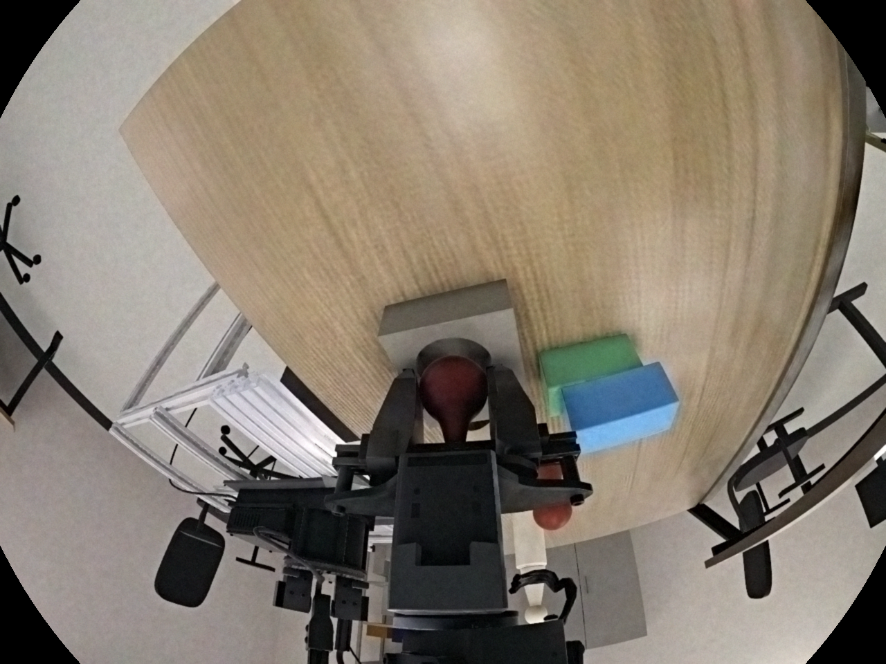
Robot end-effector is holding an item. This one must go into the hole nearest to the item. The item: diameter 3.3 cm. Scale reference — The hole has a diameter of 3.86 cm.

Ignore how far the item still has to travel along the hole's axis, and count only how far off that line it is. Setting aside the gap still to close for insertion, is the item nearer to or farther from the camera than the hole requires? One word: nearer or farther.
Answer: farther
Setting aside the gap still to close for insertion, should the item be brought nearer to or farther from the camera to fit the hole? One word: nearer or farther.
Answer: nearer
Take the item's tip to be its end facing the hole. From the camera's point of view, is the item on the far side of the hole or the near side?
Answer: The far side
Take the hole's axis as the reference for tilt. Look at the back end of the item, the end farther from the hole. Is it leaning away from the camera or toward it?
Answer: Toward it
